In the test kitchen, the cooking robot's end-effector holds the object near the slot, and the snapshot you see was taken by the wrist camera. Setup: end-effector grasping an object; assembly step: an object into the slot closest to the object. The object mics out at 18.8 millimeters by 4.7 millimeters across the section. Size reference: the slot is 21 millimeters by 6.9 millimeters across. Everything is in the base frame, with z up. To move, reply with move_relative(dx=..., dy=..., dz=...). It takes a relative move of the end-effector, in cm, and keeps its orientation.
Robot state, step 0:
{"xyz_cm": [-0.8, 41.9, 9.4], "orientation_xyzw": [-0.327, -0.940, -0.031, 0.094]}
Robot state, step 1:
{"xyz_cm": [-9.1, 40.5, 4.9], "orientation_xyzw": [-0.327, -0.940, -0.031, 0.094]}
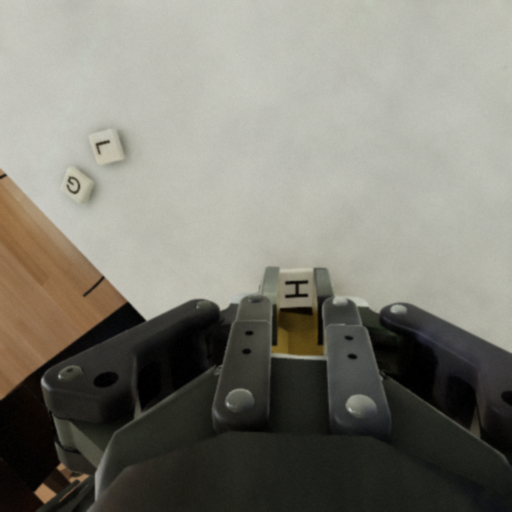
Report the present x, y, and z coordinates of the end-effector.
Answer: [-9.1, 40.5, 4.9]

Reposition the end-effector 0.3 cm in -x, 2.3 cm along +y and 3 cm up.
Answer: move_relative(dx=-0.3, dy=2.3, dz=3.0)

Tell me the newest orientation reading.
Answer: [-0.327, -0.940, -0.031, 0.094]
